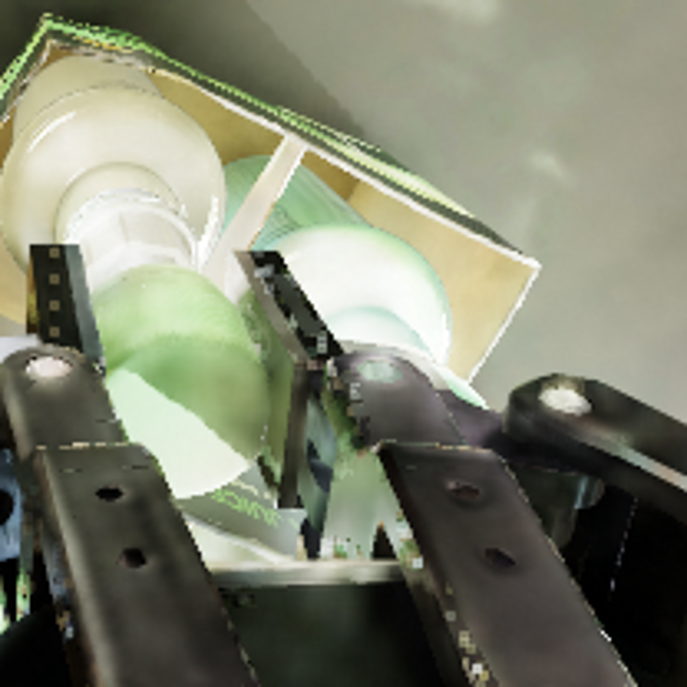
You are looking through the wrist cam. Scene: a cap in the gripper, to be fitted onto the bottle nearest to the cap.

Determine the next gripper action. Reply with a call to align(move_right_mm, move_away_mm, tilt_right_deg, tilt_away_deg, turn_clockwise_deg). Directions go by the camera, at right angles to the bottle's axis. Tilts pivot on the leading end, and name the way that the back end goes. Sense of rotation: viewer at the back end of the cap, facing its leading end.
align(-0.2, -1.5, -1, -7, 0)

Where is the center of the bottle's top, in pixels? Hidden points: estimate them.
(141, 302)

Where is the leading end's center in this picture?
(154, 340)

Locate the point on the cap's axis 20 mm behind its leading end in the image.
(176, 410)

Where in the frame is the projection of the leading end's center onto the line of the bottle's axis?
(149, 331)

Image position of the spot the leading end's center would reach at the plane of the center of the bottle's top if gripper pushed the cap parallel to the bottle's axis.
(145, 310)
